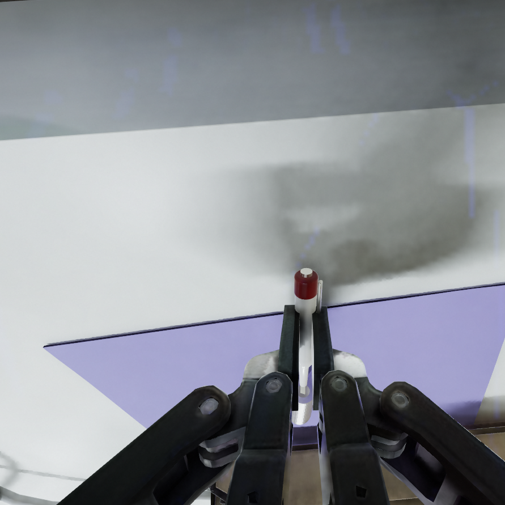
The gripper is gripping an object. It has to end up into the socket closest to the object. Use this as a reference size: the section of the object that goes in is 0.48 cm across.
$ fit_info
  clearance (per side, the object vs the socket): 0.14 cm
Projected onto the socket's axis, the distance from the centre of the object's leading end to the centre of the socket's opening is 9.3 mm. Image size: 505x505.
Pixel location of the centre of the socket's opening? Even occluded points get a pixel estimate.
(303, 390)

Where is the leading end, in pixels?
(303, 392)

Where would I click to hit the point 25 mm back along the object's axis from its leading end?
(303, 361)

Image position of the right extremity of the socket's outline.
(309, 391)

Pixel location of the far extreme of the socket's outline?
(304, 384)

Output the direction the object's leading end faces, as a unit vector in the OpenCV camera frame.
[-0.06, 0.88, 0.48]

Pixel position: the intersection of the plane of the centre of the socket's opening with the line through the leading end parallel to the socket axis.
(301, 401)

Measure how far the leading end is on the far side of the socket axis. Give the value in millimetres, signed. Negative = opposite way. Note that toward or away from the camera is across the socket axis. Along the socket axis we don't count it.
-6

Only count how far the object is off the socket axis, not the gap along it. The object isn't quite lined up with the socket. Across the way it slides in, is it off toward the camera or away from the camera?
toward

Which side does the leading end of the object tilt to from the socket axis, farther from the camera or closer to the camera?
Closer

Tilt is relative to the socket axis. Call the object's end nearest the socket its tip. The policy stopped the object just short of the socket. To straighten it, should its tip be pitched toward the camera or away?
Its tip should be pitched away from the camera.

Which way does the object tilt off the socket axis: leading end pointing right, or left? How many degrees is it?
5° right

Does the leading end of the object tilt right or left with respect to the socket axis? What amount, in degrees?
5° right

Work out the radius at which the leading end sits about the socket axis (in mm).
6

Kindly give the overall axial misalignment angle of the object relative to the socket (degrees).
8
